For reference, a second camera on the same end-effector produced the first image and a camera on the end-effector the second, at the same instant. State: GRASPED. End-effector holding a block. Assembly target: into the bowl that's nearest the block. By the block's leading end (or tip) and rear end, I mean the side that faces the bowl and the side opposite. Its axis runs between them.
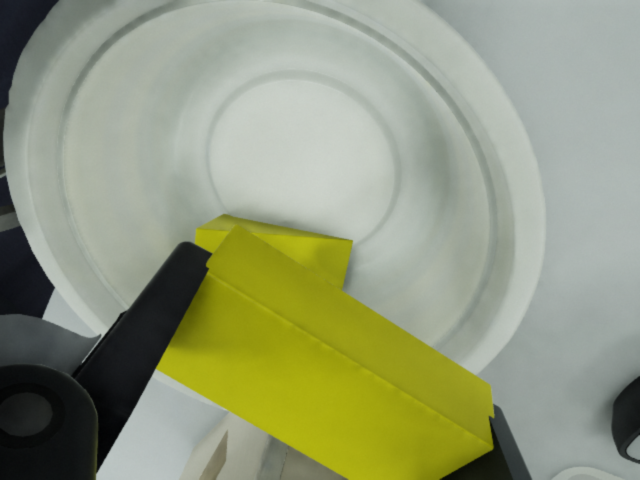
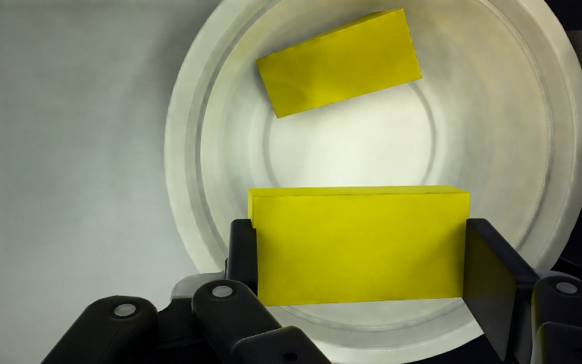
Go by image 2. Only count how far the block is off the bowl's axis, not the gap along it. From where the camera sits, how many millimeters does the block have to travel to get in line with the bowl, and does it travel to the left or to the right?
21.7 mm, to the right
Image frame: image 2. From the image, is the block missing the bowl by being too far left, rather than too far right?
Yes
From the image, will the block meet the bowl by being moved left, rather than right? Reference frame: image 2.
No
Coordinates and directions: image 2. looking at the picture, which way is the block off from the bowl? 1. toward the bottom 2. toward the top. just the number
1
